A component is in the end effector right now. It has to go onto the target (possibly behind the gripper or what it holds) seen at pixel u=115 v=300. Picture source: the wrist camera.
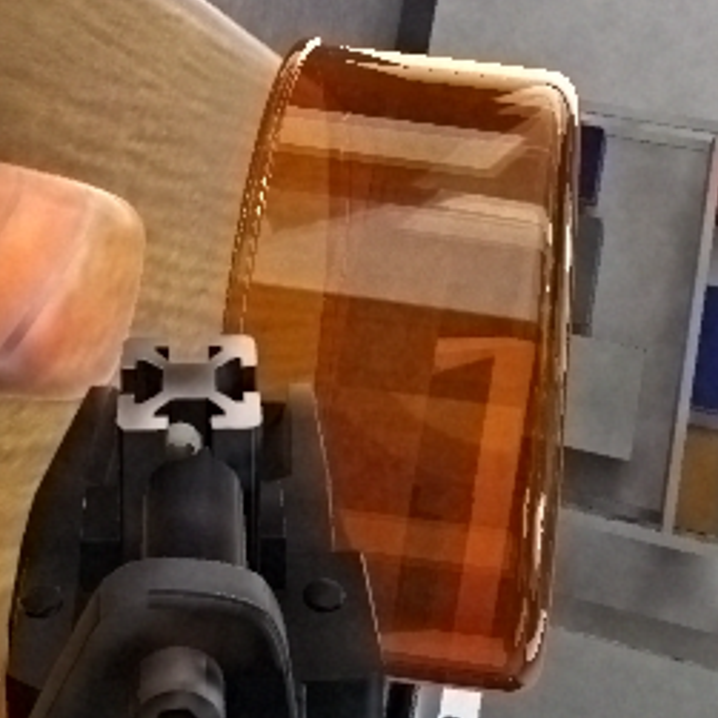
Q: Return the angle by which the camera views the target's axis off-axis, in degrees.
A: 70°

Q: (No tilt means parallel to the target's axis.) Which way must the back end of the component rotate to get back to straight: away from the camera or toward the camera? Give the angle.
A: Toward the camera, 4°

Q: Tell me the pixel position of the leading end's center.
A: x=280, y=336

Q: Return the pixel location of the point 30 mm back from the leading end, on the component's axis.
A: x=495, y=363

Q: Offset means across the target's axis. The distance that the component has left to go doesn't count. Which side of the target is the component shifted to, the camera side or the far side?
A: The far side, 8.8 mm.

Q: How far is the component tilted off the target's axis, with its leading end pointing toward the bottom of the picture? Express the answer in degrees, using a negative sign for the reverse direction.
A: +5

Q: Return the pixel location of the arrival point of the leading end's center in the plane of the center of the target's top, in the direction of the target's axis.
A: x=135, y=304
